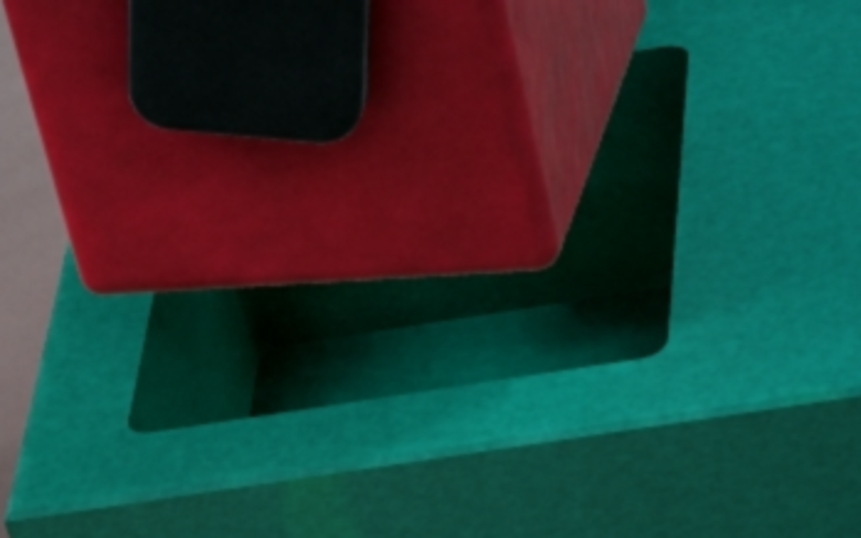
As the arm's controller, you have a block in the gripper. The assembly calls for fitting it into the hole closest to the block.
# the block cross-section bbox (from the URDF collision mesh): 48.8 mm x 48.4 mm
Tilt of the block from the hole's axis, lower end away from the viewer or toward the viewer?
toward
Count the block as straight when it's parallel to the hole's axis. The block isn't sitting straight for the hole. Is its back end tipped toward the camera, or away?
Away
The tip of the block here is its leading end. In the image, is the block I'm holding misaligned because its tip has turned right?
No
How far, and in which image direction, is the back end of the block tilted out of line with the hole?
3° to the right
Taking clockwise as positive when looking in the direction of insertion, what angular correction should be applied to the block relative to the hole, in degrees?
-7°
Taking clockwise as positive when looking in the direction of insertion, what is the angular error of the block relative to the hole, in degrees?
7°
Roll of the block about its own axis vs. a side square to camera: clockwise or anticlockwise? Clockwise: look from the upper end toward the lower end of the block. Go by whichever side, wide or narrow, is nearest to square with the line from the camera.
clockwise
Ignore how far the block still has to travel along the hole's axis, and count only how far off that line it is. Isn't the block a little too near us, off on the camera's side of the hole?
No
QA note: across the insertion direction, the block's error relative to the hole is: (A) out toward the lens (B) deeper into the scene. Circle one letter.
B
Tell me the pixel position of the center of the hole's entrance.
[415, 233]
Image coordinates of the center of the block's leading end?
[373, 158]
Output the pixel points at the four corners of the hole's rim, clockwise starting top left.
[188, 124], [689, 42], [667, 354], [124, 436]
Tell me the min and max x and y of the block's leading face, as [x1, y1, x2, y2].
[82, 17, 652, 304]
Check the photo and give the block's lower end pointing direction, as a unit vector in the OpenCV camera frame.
[0.22, 0.82, 0.53]
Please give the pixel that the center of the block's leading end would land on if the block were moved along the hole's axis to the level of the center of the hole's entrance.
[393, 224]
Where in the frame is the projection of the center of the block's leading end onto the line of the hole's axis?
[395, 167]
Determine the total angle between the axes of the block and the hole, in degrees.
4°
